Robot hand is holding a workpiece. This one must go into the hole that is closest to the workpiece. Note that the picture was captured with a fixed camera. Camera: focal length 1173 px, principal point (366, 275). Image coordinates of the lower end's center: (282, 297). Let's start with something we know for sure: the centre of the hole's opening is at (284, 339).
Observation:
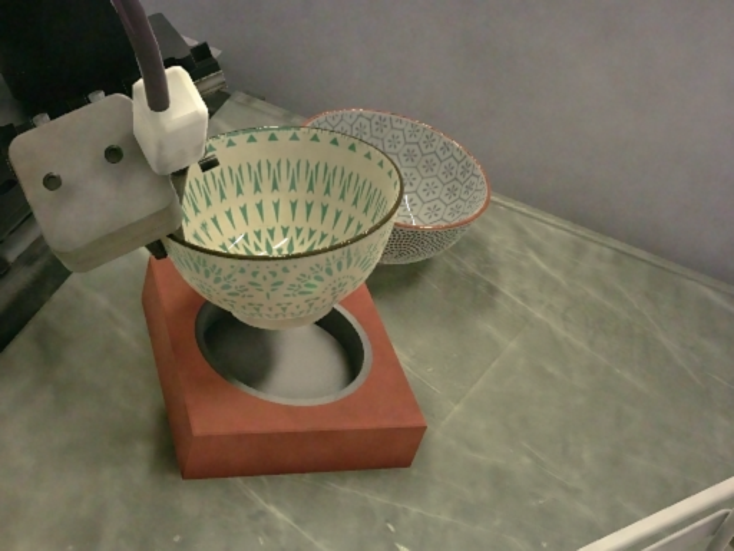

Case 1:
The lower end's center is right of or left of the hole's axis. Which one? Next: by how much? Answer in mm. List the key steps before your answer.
Lower end at (282, 297), hole at (284, 339)
Gap along the axis ≈ 20.9 mm
Pushed straight in, it lands at (272, 329)
Its miss has a component of 14.3 px left
Scale that way ≈ 2.04 px/mm
Offset = 14.3 / 2.04 = 7.0 mm
Final answer: 7.0 mm left

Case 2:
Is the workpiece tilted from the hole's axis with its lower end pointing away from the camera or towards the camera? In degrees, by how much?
1 deg towards

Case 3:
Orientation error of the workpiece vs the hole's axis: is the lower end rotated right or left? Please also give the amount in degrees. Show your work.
Lower end at (282, 297)
50 mm back along its center line: (276, 208)
If it were straight, that would be at (305, 215)
The difference has a component of 30.6 px left
At about 2.19 px/mm, that's 30.6 / 2.19 = 14.0 mm
Its top leans asin(14.0 / 50) = 16° that way, so its lower end points right
Final answer: 16 deg right

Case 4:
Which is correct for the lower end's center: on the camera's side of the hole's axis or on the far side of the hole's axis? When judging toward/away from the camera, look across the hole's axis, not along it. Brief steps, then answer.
Lower end at (282, 297), hole at (284, 339)
Gap along the axis ≈ 20.9 mm
Pushed straight in, it lands at (272, 329)
Its miss has a component of 6.7 px away from the camera
Scale that way ≈ 1.33 px/mm
Offset = 6.7 / 1.33 = 5.0 mm
Final answer: far side
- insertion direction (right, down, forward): [-0.26, 0.76, 0.60]
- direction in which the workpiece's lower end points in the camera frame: [0.01, 0.82, 0.57]
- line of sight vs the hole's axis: 49 deg
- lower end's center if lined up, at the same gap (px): (294, 307)
